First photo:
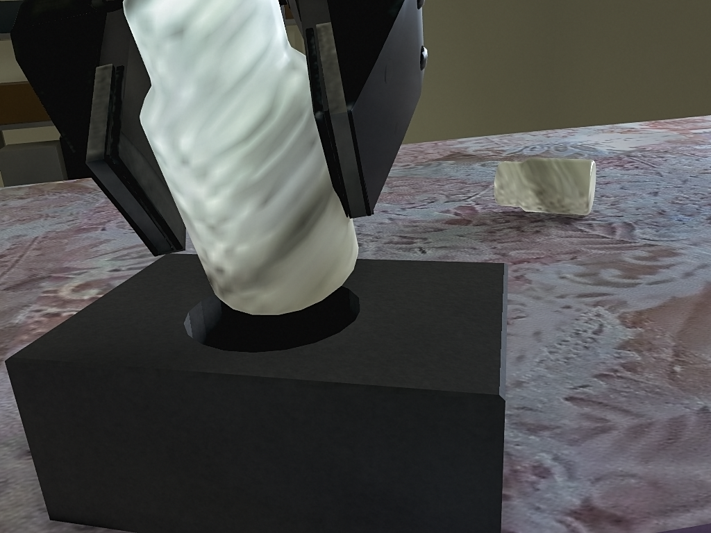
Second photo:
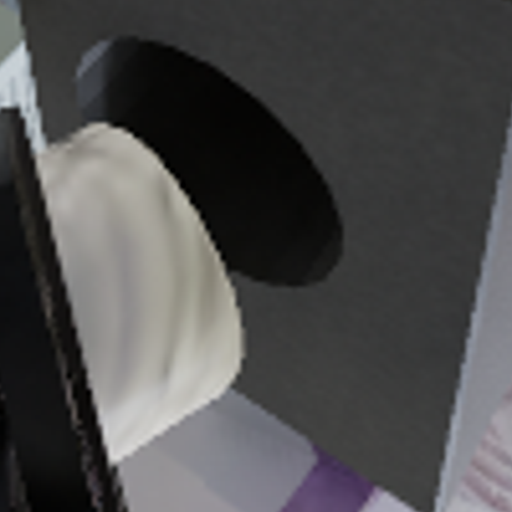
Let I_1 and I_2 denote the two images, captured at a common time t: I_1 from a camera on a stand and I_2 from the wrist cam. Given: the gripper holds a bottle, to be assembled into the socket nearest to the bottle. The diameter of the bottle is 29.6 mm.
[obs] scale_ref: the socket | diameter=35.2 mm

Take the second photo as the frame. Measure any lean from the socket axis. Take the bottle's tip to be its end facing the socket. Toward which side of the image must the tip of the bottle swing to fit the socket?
Left

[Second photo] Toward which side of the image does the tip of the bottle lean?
Right

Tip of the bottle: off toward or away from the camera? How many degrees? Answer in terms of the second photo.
Toward, 6.4°

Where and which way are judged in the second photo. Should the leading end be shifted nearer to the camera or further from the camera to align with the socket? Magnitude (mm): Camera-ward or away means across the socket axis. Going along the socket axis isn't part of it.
2 mm nearer

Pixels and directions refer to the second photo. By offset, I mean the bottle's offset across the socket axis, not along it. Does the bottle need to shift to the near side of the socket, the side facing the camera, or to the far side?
near
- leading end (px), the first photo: (286, 268)
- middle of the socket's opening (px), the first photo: (273, 310)
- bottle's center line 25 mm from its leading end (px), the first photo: (252, 160)
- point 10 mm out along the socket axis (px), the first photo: (268, 264)
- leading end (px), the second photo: (169, 243)
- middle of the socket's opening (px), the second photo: (199, 164)
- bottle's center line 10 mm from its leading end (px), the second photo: (90, 289)
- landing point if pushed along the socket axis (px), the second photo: (212, 188)
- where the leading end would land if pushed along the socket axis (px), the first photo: (290, 307)

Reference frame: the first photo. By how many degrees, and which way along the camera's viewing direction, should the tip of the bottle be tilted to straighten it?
18.4° toward the camera

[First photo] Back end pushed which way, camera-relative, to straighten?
Away from the camera.

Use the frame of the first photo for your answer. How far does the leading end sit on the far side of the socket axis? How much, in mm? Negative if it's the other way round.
0
